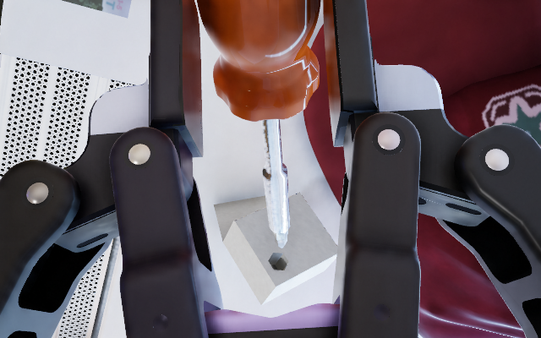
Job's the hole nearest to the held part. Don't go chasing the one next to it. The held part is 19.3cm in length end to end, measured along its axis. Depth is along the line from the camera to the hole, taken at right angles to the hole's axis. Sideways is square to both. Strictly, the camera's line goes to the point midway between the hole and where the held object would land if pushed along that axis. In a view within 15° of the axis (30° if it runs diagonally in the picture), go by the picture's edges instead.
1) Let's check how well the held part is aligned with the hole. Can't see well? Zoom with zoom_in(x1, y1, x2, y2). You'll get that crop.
zoom_in(230, 190, 350, 310)
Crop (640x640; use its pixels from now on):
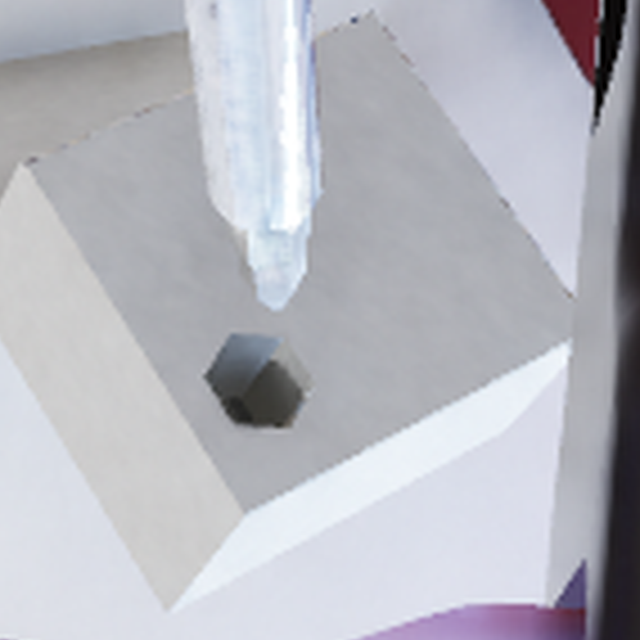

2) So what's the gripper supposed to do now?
Swing the held part's tail end 16 degrees right and 12 degrees farther from the camera, pivoting on its leading end. Move the held part 2.9 mm right and 3.0 mm farther from the camera. Then push it straight in.

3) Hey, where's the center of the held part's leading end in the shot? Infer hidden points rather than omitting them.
[275, 302]

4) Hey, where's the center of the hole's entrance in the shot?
[260, 380]

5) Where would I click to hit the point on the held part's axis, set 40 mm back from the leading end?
[253, 62]

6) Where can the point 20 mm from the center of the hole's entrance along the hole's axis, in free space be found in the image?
[333, 281]

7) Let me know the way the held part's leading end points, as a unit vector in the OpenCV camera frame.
[0.06, 0.55, 0.83]

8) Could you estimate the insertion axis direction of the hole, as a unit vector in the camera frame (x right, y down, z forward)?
[-0.29, 0.55, 0.78]

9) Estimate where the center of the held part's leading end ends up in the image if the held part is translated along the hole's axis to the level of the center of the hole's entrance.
[216, 385]
